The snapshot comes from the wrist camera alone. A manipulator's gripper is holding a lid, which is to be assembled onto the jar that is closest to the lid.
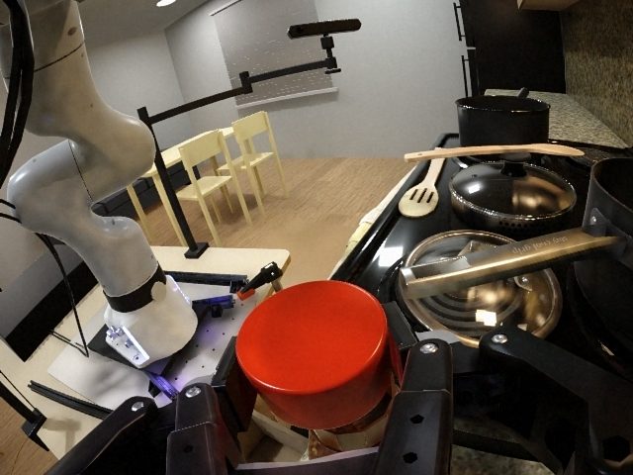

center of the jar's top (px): (347, 390)
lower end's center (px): (324, 372)
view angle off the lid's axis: 36°
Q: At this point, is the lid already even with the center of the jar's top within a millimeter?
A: no
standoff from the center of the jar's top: 30 mm
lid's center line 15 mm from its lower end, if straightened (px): (316, 350)
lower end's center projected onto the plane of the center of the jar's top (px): (336, 405)
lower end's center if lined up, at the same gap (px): (337, 356)
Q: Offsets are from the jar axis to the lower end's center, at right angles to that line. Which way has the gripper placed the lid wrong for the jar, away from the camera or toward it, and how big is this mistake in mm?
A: Toward the camera, 6 mm.
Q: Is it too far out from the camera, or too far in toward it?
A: Too far in toward the camera, 6 mm.
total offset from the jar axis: 10 mm
